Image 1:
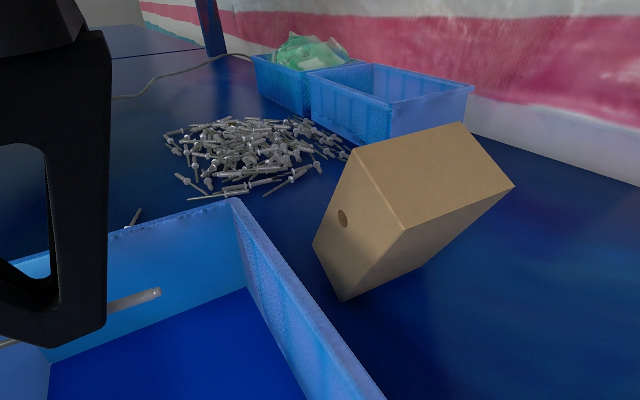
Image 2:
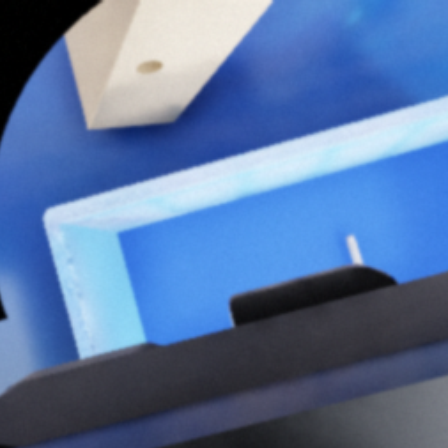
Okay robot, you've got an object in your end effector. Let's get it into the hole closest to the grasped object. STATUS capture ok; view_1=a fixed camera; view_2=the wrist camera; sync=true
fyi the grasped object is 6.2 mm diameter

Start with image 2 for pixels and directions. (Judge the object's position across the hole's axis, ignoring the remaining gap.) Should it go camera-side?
No.
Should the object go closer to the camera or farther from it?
Farther
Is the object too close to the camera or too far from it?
Too close
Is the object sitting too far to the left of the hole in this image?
No
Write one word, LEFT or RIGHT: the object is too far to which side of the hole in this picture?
RIGHT
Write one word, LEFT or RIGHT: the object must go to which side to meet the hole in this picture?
LEFT
